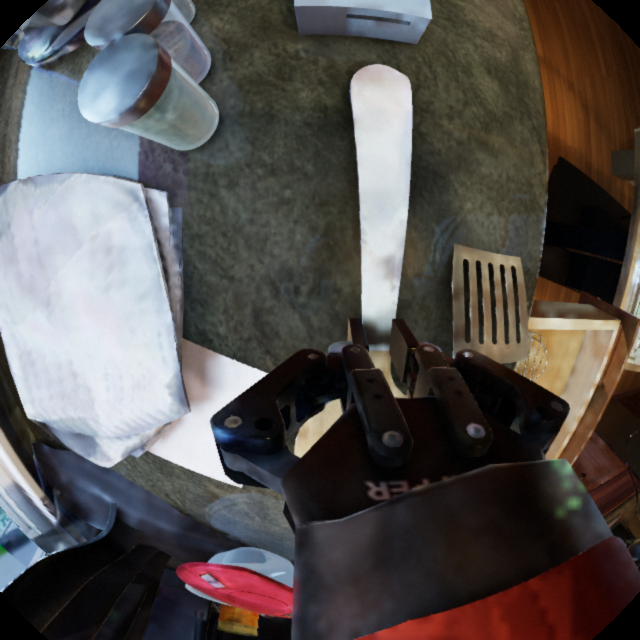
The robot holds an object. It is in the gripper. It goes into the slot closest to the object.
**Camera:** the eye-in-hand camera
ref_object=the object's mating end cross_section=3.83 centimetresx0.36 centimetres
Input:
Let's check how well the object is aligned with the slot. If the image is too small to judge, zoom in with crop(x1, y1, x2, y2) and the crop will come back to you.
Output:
crop(240, 0, 520, 280)
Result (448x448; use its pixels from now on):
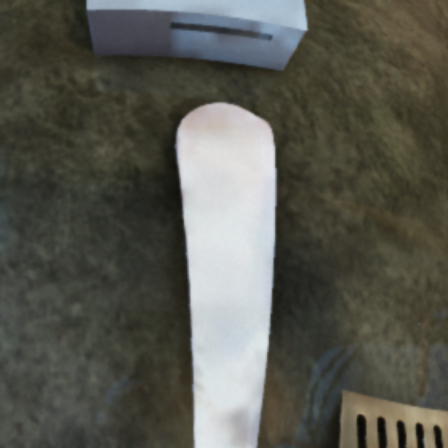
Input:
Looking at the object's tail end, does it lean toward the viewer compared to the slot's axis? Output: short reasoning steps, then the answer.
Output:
If it were straight, the object would be seen about 60° from end-on
It's seen about 52° from end-on
Its tail end leans 60 - 52 = 8° toward the viewer, so its leading end points away from the viewer
=> Yes
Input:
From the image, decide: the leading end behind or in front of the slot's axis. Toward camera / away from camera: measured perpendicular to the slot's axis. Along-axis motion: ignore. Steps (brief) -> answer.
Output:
Leading end at (224, 104), slot at (221, 30)
Gap along the axis ≈ 30.2 mm
Pushed straight in, it lands at (223, 50)
Its miss has a component of 20.4 px away from the viewer
Scale that way ≈ 1.29 px/mm
Offset = 20.4 / 1.29 = 15.8 mm
=> Behind
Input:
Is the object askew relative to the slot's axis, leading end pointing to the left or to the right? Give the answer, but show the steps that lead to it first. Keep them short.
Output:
Leading end at (224, 104)
50 mm back along its center line: (228, 206)
If it were straight, that would be at (223, 211)
The difference has a component of 5.0 px to the right
At about 2.66 px/mm, that's 5.0 / 2.66 = 1.9 mm
Its tail end leans asin(1.9 / 50) = 2° that way, so its leading end points to the left
=> Left
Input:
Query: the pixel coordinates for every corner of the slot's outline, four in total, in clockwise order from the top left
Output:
(170, 22), (273, 35), (270, 41), (169, 28)
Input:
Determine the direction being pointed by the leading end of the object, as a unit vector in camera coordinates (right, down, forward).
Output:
[0.02, -0.97, -0.23]
